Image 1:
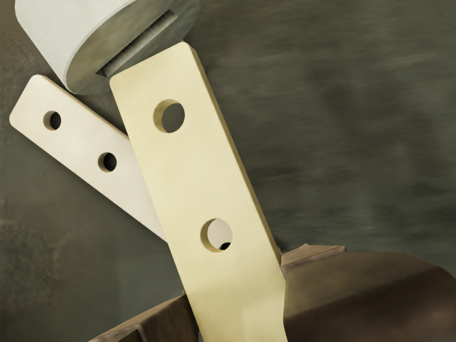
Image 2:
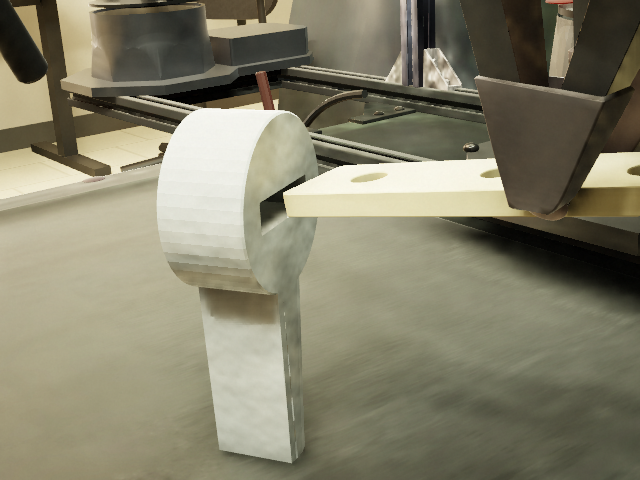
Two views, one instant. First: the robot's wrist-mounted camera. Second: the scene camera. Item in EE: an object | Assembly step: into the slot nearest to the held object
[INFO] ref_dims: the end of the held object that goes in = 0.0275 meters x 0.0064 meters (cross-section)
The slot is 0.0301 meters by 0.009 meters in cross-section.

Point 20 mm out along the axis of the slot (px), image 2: (352, 208)
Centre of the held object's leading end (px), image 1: (149, 61)
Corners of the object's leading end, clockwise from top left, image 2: (279, 194), (337, 165), (341, 187), (284, 217)
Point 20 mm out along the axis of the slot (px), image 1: (174, 95)
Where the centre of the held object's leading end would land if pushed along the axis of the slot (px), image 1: (133, 40)
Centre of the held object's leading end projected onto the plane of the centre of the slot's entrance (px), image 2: (284, 189)

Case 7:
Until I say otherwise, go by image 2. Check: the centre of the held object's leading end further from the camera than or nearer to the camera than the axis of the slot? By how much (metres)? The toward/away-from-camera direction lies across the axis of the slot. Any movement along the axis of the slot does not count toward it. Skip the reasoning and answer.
0.000 m

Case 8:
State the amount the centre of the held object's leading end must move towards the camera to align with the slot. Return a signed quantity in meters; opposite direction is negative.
0.000
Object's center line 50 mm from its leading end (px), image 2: (477, 186)

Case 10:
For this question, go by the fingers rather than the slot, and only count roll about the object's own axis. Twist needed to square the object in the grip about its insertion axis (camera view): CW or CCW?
CW

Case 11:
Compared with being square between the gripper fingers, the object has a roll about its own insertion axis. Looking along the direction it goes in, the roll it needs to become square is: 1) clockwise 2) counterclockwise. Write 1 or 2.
1
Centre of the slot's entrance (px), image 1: (136, 44)

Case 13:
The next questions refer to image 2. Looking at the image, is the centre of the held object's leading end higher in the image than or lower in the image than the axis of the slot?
Higher
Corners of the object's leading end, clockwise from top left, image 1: (107, 78), (183, 37), (191, 44), (118, 83)

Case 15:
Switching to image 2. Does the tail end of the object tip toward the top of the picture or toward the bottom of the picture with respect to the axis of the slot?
Up
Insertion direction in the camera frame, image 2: [-0.92, -0.08, 0.38]
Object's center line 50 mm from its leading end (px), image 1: (208, 216)

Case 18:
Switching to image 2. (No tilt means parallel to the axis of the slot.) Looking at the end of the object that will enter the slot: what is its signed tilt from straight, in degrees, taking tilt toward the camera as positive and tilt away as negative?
-15.4°

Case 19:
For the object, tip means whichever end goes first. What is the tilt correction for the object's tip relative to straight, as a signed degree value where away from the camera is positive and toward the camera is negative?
-15.4°
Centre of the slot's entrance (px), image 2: (284, 203)
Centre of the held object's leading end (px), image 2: (311, 190)

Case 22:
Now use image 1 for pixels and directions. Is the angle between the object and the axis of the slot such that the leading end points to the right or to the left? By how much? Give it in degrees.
Right, 14.8°
